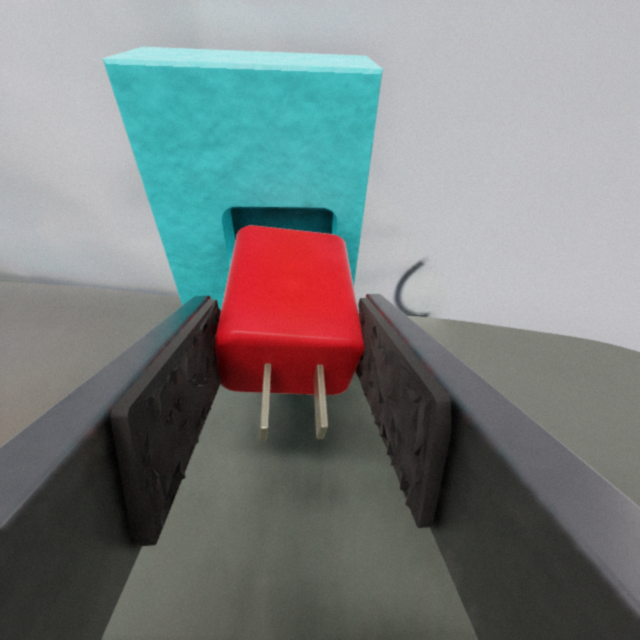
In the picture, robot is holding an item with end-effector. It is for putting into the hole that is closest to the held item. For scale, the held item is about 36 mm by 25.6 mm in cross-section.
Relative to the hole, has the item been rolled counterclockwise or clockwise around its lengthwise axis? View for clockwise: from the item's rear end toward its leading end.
clockwise
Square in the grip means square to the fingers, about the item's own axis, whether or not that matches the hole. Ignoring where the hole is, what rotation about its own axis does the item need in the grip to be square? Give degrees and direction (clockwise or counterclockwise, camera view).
7° counterclockwise
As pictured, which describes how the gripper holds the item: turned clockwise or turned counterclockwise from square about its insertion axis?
It's held turned clockwise from square.
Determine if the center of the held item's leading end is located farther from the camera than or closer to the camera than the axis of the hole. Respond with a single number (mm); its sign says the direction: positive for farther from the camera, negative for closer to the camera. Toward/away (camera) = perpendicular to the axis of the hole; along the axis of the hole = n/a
+3
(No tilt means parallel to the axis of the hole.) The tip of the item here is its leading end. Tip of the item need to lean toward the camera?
No
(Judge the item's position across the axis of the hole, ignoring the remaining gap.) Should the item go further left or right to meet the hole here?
left
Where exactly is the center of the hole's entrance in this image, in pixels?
(281, 245)
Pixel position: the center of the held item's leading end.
(290, 259)
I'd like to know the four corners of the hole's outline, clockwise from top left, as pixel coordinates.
(218, 206), (338, 207), (333, 277), (231, 277)
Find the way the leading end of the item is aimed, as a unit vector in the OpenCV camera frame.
[-0.05, -0.73, 0.68]
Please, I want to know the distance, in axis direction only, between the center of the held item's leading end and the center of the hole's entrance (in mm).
4 mm
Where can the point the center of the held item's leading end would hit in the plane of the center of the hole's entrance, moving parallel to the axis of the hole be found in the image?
(290, 253)
